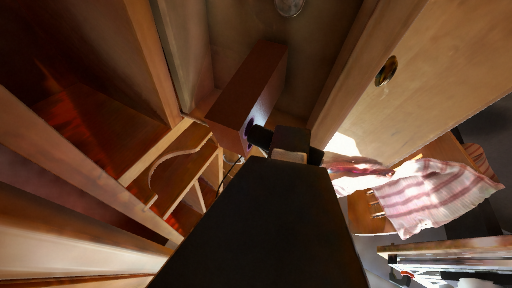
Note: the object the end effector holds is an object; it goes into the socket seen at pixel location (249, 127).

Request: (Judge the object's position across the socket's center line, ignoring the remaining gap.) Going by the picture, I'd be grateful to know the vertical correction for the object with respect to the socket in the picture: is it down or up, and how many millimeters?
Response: Up, 3.3 mm
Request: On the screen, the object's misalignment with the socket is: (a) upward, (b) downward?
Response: (b) downward
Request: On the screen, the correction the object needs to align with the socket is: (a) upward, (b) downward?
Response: (a) upward
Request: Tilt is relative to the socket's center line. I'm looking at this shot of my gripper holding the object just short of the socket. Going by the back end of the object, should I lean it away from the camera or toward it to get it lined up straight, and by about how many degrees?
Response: Away from the camera, 5.7°
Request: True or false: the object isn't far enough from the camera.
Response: True
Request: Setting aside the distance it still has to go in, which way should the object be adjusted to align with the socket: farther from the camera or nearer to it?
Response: Farther
